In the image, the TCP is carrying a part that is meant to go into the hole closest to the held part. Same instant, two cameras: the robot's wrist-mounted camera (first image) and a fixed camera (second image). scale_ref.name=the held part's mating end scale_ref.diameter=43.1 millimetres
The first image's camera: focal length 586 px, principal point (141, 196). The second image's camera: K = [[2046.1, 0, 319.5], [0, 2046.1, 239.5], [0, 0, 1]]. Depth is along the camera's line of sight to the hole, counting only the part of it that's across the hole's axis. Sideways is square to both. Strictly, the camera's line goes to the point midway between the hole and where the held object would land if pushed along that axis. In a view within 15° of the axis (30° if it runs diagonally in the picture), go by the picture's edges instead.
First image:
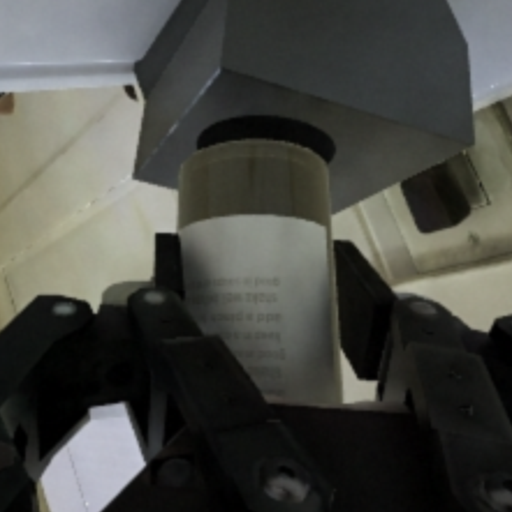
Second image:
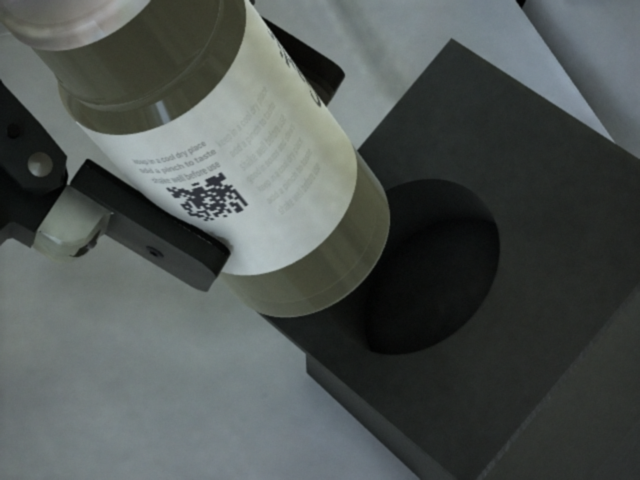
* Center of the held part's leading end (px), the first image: (251, 168)
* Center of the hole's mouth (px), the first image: (264, 150)
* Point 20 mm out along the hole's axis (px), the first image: (259, 204)
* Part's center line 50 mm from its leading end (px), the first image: (254, 338)
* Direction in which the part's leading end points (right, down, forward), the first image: [0.05, -0.94, 0.35]
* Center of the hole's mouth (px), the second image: (410, 265)
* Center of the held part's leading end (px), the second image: (308, 240)
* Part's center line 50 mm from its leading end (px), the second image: (214, 124)
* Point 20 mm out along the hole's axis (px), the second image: (373, 228)
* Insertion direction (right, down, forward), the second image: [0.46, 0.43, 0.78]
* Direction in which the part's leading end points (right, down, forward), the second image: [0.40, 0.50, 0.77]
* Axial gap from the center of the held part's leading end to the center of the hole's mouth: 16 mm
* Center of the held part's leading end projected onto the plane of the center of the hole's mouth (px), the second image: (339, 269)
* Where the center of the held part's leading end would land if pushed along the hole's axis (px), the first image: (255, 121)
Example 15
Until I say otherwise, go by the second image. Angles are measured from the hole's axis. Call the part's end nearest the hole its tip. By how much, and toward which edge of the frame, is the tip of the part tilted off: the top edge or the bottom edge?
6° toward the bottom edge
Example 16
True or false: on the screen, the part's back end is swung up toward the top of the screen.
True
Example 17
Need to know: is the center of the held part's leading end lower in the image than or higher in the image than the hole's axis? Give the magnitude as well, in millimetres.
Lower, 12 mm
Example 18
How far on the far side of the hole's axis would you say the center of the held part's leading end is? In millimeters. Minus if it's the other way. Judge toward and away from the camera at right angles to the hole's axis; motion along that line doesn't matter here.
+15
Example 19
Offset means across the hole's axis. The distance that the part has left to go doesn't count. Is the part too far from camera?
Yes
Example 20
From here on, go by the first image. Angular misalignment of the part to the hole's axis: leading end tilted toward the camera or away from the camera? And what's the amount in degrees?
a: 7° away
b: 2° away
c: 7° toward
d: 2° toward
d
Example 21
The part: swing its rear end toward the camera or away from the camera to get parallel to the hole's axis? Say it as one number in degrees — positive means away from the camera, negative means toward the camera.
-2
